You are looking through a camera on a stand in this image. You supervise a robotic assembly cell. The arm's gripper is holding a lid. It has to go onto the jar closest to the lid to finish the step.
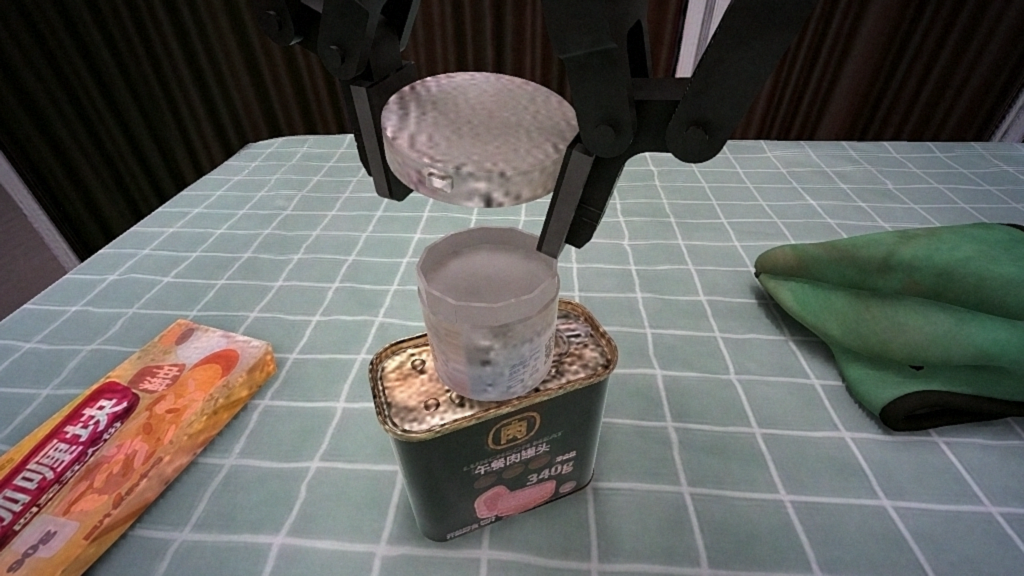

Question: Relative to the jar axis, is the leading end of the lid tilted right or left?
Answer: Left
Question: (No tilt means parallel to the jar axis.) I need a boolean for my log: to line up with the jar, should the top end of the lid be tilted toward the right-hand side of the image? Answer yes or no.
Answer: no
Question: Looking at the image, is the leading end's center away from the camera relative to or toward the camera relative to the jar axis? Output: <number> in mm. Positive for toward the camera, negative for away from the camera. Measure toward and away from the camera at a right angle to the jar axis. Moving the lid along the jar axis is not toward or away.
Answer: -0.6
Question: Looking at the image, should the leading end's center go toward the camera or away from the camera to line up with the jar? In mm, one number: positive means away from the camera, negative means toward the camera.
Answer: -0.6
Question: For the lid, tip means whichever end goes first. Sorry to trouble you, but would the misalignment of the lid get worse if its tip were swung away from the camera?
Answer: Yes
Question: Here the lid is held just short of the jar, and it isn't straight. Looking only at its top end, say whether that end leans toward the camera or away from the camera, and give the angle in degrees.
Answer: Toward the camera, 10°
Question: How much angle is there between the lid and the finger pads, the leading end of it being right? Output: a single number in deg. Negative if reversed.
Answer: 0
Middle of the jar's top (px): (487,261)
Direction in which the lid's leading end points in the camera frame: [-0.07, 0.67, 0.74]
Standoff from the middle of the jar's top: 39.0 mm
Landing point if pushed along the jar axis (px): (488,260)
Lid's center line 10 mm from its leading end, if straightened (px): (479,114)
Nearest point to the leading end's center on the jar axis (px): (481,150)
